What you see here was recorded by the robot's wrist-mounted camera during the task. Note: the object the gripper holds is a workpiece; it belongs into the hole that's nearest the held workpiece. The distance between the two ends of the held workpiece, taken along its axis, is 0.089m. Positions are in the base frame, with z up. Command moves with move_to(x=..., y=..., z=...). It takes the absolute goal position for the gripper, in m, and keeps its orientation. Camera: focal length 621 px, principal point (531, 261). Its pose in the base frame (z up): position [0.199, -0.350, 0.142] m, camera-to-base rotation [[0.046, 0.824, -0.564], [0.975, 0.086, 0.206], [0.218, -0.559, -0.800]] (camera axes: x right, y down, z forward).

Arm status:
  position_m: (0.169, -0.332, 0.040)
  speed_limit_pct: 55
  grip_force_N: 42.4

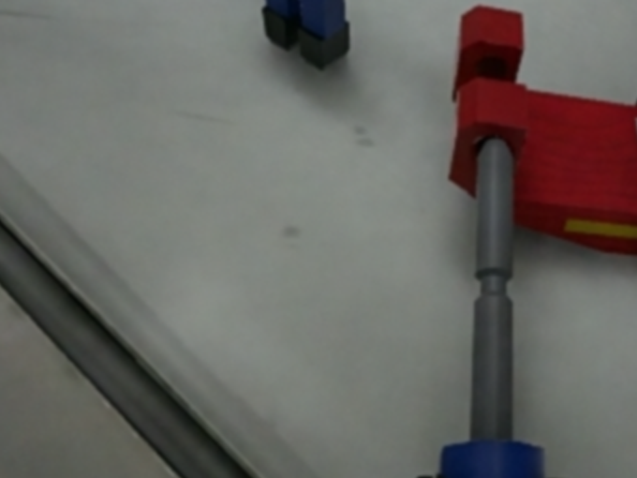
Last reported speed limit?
55%

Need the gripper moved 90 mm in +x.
move_to(x=0.259, y=-0.332, z=0.040)

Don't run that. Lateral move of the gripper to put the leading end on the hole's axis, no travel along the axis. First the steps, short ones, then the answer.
Now at (0.169, -0.332, 0.040)
Move by (0.000, 0.000, -0.004)
x: 0.169 + 0.000 = 0.169
y: -0.332 + 0.000 = -0.332
z: 0.040 - 0.004 = 0.036
So: move_to(x=0.169, y=-0.332, z=0.036)
